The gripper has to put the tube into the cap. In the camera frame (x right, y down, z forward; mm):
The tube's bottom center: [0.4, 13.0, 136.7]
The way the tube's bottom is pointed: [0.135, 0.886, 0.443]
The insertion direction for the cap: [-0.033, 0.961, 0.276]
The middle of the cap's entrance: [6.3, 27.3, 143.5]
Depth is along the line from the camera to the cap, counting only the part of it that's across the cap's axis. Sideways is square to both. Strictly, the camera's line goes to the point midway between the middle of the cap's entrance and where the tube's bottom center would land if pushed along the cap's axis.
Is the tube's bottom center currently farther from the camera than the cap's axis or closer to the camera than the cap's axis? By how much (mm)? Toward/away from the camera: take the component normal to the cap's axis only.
2.8 mm closer
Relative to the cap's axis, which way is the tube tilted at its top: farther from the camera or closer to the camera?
closer
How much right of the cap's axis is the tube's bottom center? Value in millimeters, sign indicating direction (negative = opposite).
-6.3
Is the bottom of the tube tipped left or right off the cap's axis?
right
